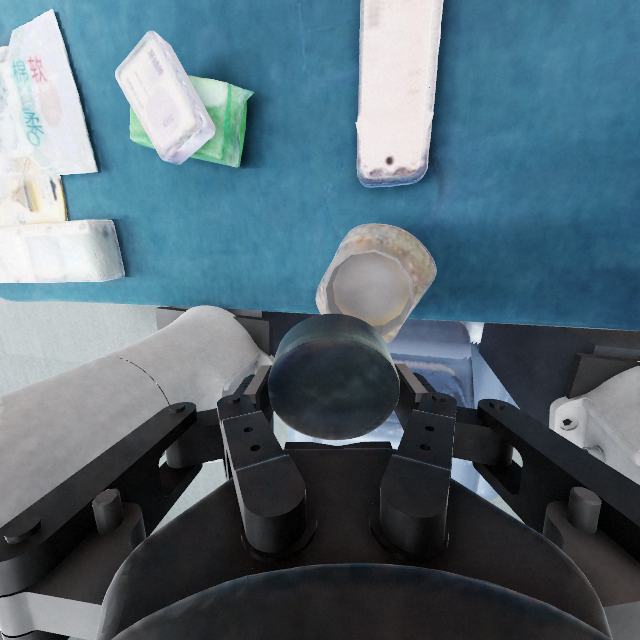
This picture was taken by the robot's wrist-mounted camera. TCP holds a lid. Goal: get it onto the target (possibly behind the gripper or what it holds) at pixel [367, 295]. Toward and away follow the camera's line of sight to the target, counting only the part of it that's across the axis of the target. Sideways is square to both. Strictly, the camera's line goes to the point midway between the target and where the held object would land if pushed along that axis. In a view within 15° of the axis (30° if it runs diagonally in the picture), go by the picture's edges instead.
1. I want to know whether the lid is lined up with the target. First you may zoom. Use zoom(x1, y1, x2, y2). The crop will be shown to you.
zoom(220, 200, 510, 490)
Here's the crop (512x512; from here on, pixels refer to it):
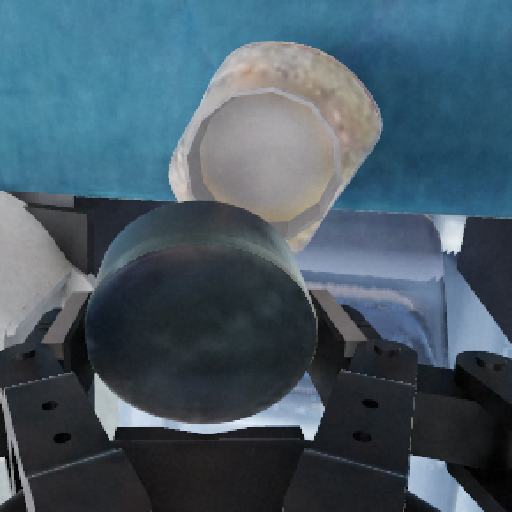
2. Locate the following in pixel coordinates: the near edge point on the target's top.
[298, 95]
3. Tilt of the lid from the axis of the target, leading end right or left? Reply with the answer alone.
left
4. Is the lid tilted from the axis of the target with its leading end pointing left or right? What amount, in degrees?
left, 17°
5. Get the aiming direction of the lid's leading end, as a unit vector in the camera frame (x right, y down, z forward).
[0.02, -0.45, 0.89]
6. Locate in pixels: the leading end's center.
[198, 290]
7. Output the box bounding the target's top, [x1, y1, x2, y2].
[184, 87, 341, 242]
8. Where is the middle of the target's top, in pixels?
[260, 168]
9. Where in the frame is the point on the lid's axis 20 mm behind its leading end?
[200, 333]
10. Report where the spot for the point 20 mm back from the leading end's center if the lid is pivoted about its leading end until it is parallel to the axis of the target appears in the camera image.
[183, 320]
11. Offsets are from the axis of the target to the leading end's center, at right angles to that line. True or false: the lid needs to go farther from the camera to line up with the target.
False
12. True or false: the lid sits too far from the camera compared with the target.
True
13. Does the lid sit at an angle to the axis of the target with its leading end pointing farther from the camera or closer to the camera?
closer
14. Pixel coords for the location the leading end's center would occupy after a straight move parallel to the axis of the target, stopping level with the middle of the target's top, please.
[219, 251]
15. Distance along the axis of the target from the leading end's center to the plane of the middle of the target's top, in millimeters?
Can't tell exactly from nearly end-on: roughly 22 to 41 mm. A look from the side would help.
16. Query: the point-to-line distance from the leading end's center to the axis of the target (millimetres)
34.5 mm
